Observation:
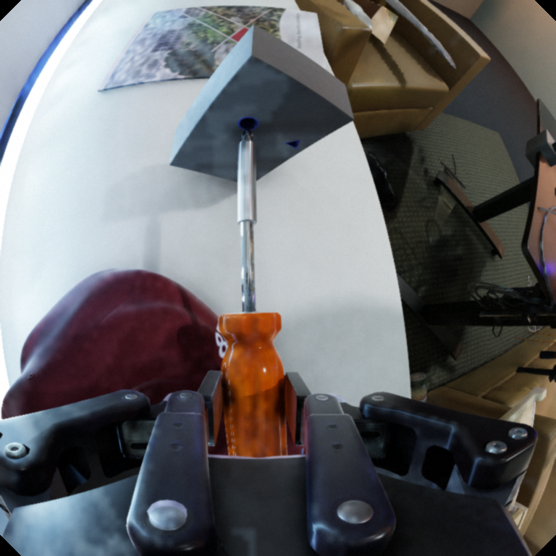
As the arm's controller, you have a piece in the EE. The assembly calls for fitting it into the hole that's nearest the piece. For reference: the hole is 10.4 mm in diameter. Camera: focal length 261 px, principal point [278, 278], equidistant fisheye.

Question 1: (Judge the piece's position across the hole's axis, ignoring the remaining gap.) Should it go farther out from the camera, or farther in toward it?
Farther in toward the camera, 2 mm.
